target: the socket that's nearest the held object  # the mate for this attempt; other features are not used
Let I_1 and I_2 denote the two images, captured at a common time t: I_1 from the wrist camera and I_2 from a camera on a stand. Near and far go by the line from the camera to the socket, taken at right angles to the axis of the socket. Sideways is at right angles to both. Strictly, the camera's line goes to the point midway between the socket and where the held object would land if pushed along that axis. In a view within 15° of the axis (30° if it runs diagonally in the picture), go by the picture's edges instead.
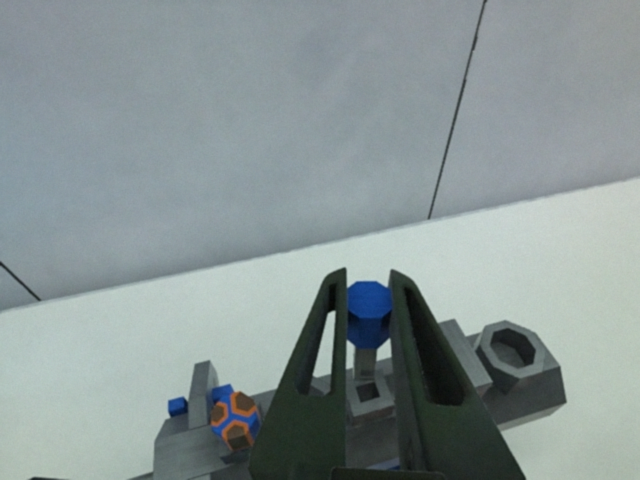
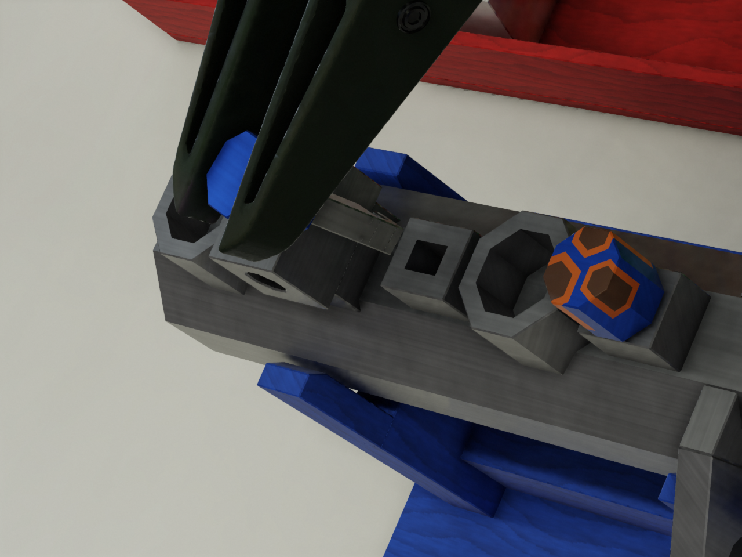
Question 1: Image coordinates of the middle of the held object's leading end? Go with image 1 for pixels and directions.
(363, 374)
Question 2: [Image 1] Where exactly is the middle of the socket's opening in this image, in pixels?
(367, 391)
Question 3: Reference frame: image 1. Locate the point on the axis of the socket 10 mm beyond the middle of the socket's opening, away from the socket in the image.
(369, 382)
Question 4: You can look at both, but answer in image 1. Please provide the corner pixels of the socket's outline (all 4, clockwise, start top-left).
(355, 386), (374, 381), (380, 396), (360, 402)
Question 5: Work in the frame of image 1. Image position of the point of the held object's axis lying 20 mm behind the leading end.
(365, 341)
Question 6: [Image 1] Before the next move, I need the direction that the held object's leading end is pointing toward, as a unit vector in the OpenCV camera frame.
[0.03, 0.80, 0.60]
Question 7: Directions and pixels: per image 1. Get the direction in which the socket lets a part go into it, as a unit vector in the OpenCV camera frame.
[0.03, 0.68, 0.73]
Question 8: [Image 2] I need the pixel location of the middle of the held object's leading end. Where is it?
(386, 234)
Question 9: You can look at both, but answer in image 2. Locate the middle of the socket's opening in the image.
(426, 257)
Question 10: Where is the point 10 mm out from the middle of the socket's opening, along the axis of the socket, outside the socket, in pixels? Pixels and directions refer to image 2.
(397, 236)
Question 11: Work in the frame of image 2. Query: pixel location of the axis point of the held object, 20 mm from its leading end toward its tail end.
(317, 206)
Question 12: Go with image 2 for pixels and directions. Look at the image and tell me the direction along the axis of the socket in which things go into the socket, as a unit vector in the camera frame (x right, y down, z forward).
[0.59, 0.41, 0.70]
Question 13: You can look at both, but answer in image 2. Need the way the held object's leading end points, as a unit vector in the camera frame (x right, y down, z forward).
[0.67, 0.26, 0.69]
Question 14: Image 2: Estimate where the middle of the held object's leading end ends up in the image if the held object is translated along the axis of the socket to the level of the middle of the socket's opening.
(430, 266)
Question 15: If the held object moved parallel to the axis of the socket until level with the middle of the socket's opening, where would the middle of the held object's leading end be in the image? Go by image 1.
(361, 389)
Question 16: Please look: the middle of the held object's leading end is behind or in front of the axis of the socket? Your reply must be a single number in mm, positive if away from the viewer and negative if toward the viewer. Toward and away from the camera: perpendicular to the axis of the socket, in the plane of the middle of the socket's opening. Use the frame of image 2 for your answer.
-2.6
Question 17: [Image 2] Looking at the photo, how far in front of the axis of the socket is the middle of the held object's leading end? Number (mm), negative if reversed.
2.6
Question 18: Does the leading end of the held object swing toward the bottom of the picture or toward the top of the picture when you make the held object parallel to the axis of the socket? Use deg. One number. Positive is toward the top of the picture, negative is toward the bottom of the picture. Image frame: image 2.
-10
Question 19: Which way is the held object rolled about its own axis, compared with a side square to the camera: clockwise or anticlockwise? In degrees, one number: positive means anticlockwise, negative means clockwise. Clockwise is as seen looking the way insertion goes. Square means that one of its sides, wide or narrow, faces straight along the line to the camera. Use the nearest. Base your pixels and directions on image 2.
-9
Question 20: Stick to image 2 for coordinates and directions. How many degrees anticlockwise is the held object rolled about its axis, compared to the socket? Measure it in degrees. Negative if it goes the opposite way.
-16
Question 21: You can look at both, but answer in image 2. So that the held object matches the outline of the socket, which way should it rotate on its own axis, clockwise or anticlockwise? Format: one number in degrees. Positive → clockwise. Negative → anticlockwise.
-16
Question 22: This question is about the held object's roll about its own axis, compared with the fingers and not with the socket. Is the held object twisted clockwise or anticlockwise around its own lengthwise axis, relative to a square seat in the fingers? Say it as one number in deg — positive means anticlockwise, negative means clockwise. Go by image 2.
3
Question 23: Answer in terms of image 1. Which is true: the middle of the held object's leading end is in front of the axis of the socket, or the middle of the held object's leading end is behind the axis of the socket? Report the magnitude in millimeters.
behind, 0.4 mm
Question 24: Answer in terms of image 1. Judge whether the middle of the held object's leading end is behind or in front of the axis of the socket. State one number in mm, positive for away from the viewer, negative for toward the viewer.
0.4
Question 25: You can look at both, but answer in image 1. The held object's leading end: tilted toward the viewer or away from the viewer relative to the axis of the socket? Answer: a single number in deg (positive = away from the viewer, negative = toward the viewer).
-10
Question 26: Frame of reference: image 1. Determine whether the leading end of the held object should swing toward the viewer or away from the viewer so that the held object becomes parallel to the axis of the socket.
away
